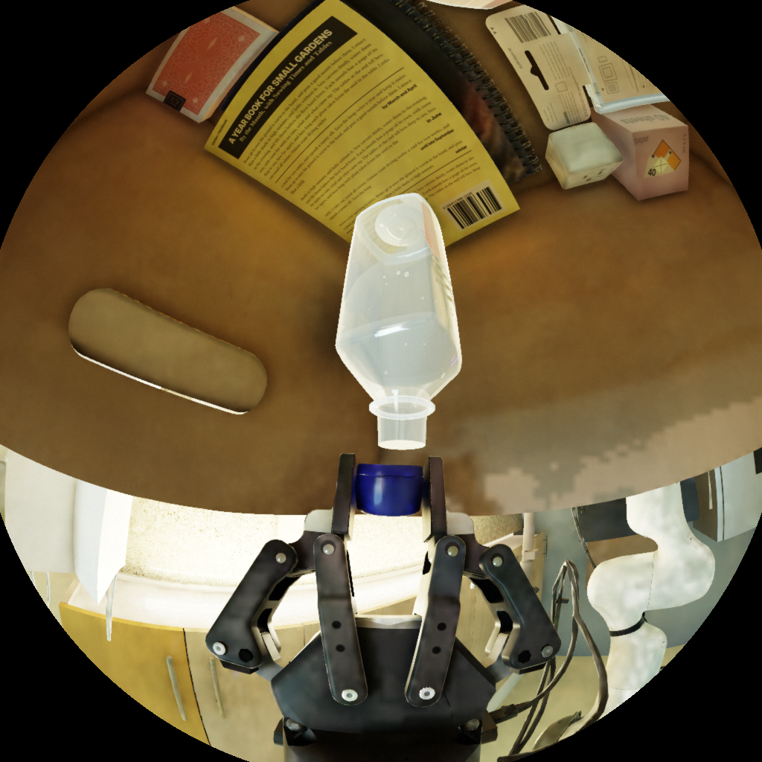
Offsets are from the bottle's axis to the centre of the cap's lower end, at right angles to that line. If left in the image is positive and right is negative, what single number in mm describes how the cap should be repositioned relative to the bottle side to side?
-5.3 mm

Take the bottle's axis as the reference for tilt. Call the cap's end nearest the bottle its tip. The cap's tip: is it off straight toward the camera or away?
Toward, by 6.9°.
